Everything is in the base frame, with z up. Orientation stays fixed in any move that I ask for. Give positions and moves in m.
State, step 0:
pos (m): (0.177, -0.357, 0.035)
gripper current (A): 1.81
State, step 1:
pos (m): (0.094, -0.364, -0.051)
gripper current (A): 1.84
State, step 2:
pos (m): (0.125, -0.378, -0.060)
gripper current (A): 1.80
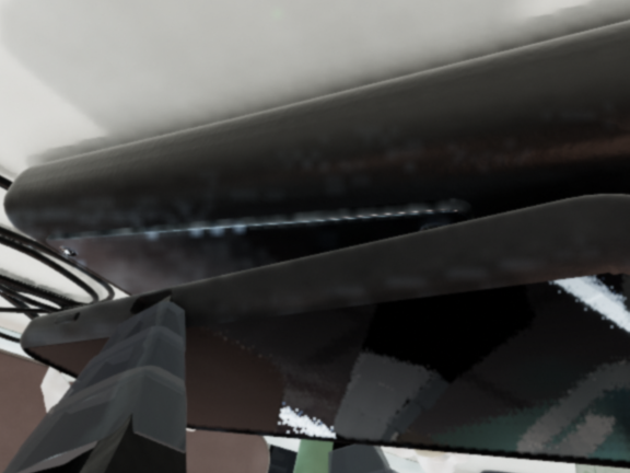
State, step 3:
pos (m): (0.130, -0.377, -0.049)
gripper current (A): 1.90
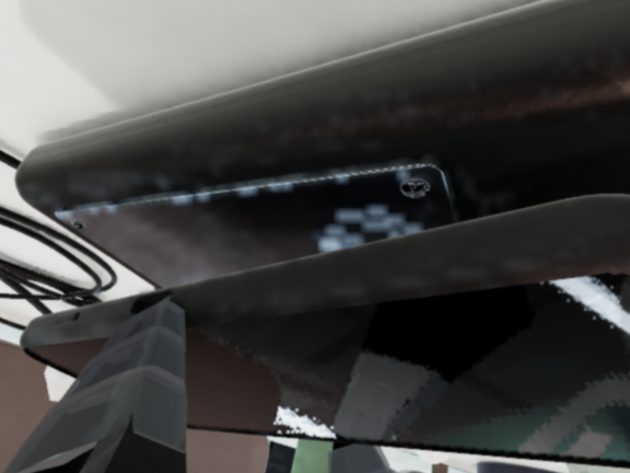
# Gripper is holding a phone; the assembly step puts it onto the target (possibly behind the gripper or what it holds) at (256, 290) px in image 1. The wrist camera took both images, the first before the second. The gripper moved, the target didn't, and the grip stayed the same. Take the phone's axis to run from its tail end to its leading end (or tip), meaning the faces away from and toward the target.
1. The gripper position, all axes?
(0.130, -0.377, -0.049)
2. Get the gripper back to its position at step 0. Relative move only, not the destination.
(0.047, 0.020, 0.084)
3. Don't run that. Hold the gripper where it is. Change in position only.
(0.000, 0.000, 0.000)
